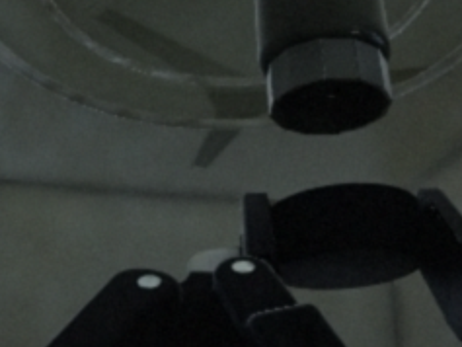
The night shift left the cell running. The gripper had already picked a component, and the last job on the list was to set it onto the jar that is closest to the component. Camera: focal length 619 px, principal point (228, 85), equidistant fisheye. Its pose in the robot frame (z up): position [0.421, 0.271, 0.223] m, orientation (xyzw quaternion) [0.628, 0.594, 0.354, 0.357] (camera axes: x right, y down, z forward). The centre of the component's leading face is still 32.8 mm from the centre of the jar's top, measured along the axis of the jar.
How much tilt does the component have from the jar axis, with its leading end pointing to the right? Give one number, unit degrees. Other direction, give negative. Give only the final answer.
0

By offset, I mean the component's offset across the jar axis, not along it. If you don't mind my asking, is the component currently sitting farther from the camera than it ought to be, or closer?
closer

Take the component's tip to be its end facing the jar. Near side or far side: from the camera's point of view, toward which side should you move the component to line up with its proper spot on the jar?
Far side

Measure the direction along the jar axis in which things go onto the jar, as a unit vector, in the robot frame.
[0.00, 0.00, -1.00]

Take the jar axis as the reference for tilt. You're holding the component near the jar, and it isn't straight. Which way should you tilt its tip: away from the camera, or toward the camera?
toward

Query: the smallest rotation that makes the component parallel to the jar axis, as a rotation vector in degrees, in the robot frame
[-1, 3, 0]

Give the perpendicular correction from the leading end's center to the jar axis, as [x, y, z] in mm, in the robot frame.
[2.7, 0.1, 0.0]
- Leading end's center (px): (342, 211)
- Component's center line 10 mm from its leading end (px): (345, 246)
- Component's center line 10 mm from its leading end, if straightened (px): (345, 246)
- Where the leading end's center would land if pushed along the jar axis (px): (331, 105)
